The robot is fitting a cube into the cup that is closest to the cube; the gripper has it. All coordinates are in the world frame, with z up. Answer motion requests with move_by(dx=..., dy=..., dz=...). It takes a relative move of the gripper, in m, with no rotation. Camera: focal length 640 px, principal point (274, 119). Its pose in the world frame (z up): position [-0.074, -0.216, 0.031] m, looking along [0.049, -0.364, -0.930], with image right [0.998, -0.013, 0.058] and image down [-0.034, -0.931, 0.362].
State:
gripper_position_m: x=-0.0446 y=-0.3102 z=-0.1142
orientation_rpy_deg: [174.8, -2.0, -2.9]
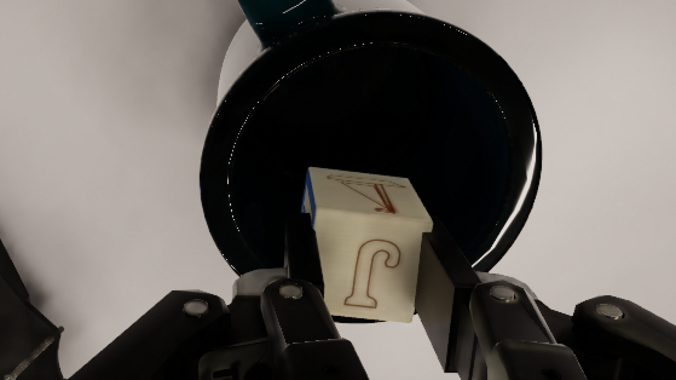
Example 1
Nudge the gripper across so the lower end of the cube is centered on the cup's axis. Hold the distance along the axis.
move_by(dx=0.0076, dy=0.0079, dz=0.0000)
